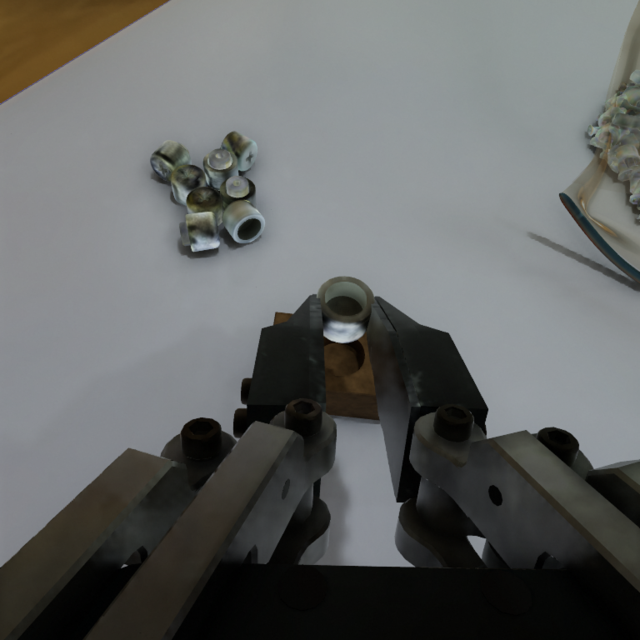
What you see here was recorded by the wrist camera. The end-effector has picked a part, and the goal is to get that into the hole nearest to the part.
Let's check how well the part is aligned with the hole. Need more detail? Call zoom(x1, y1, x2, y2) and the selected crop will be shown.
zoom(230, 220, 430, 420)
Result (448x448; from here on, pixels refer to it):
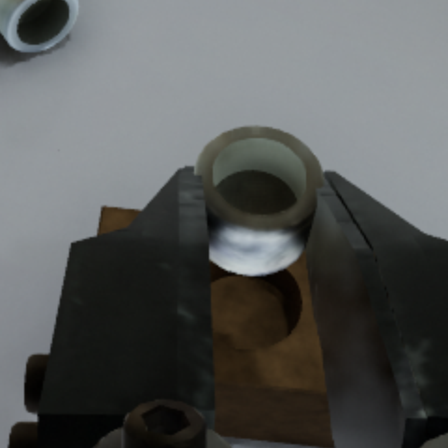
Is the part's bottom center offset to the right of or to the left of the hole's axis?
left
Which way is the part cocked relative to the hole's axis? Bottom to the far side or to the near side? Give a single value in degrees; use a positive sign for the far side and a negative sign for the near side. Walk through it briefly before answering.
If it were straight, the part would be seen about 32° from end-on
It's seen about 33° from end-on
Its back end leans 33 - 32 = 1° to the far side, so its bottom points to the near side
So: -1
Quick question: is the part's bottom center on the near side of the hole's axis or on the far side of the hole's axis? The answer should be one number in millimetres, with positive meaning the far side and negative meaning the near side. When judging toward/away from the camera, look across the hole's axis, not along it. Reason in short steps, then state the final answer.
Bottom at [249, 230], hole at [247, 299]
Gap along the axis ≈ 26.7 mm
Pushed straight in, it lands at [230, 329]
Its miss has a component of 32.4 px to the near side
Scale that way ≈ 6.17 px/mm
Offset = 32.4 / 6.17 = 5.3 mm
So: -5.3
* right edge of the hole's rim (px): [301, 311]
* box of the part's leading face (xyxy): [191, 182, 308, 281]
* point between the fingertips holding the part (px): [251, 187]
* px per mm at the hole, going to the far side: 6.1
